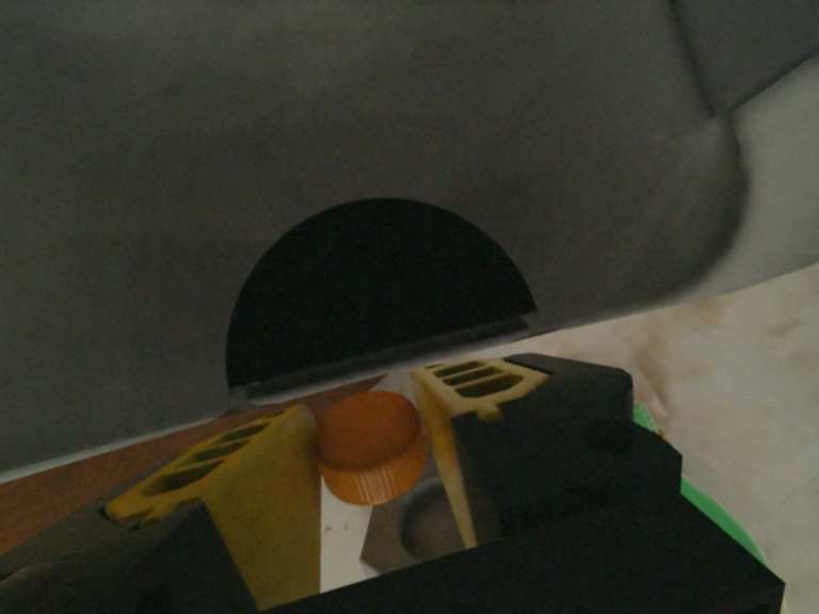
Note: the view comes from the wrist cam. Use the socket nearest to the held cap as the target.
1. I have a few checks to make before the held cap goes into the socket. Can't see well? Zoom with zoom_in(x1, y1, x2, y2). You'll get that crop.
zoom_in(210, 274, 550, 614)
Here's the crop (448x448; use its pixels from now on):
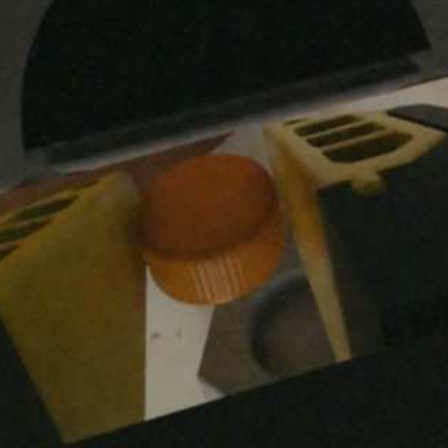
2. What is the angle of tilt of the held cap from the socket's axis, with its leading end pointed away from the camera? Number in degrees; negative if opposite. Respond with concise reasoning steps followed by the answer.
If it were straight, the held cap would be seen about 47° from end-on
It's seen about 44° from end-on
Its rear end leans 47 - 44 = 3° nearer to the camera, so its leading end points further from the camera
So: 3
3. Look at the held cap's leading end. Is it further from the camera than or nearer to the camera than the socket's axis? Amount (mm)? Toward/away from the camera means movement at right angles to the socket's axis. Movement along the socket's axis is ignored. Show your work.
Leading end at x=218, y=241, socket at x=307, y=318
Gap along the axis ≈ 33.4 mm
Pushed straight in, it lands at x=249, y=342
Its miss has a component of 3.6 px nearer to the camera
Scale that way ≈ 3.73 px/mm
Offset = 3.6 / 3.73 = 1.0 mm
So: nearer, 1.0 mm
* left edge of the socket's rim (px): x=246, y=339
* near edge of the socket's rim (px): x=328, y=380
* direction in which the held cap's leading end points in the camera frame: [0.18, 0.87, 0.46]
